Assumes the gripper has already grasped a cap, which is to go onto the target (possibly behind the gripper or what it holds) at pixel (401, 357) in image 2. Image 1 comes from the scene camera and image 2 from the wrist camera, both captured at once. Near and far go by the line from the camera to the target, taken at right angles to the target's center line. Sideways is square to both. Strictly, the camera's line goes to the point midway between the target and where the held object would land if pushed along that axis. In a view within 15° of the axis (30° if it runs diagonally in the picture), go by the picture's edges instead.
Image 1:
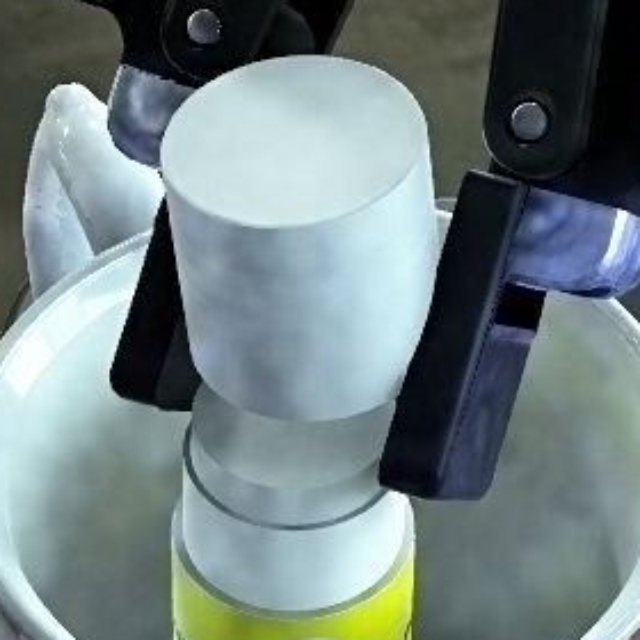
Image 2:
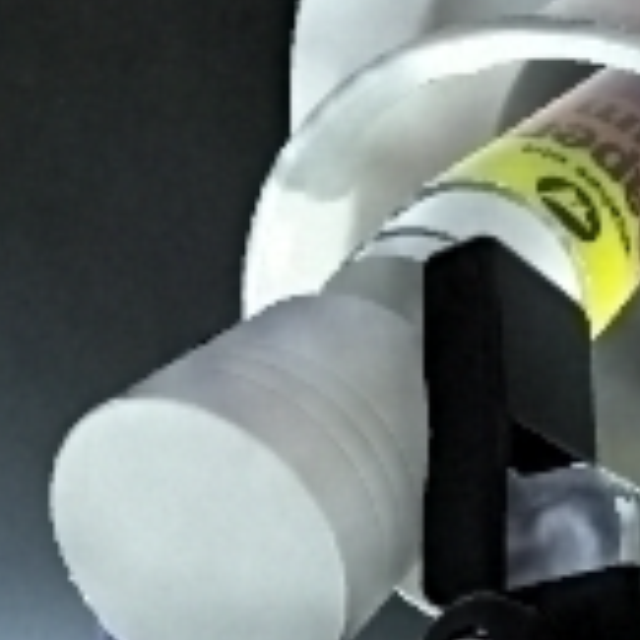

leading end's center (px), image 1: [318, 330]
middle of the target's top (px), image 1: [294, 410]
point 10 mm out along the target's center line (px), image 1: [295, 350]
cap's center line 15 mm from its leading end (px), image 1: [306, 235]
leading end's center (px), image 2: [343, 427]
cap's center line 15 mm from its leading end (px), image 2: [273, 486]
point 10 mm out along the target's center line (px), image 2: [356, 395]
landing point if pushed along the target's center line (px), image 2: [398, 380]
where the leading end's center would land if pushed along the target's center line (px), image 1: [317, 401]
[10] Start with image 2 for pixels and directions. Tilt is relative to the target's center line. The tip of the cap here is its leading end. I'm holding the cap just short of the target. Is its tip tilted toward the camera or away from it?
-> Away from the camera.
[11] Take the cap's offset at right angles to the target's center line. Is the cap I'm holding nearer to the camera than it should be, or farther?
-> It's farther than it should be.
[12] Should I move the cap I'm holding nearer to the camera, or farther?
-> I should move it nearer.
